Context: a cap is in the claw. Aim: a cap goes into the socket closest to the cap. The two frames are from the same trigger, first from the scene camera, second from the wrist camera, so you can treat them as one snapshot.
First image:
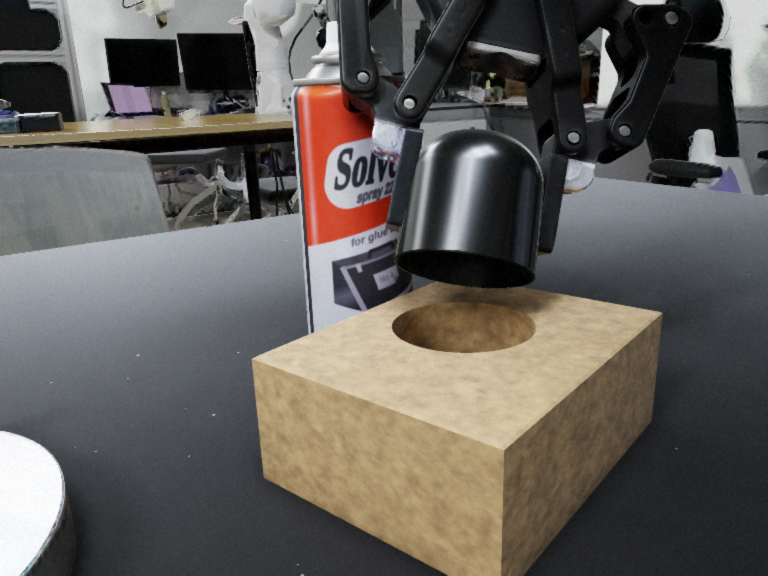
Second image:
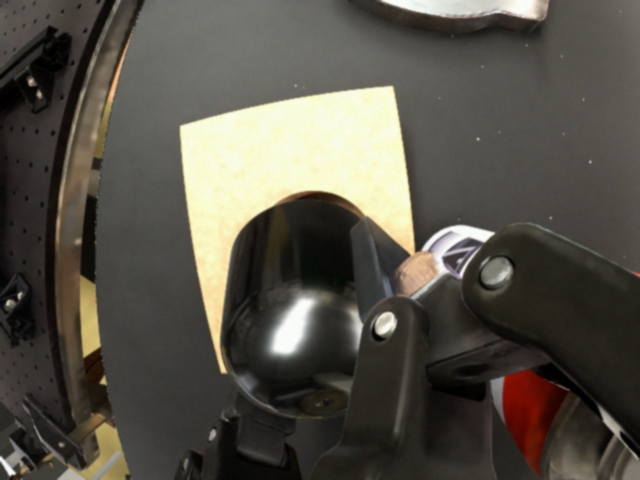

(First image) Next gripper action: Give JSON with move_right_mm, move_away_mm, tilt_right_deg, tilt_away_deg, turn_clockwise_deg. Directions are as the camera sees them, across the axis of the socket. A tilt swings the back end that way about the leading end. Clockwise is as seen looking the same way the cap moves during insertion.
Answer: {"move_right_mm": 0.0, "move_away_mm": 0.5, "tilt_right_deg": -7, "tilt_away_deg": -29, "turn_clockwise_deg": 0}
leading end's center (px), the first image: (463, 271)
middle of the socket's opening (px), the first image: (463, 324)
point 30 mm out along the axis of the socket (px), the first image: (463, 249)
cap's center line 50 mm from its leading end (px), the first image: (480, 147)
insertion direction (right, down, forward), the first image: [0.03, 0.95, 0.30]
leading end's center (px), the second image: (304, 265)
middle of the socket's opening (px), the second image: (313, 256)
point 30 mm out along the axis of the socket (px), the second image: (301, 272)
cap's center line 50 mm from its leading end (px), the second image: (322, 394)
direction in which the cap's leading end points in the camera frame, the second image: [-0.12, -0.57, 0.82]
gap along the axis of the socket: 22 mm
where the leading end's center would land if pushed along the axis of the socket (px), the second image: (312, 255)
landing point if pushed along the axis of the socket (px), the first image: (463, 325)
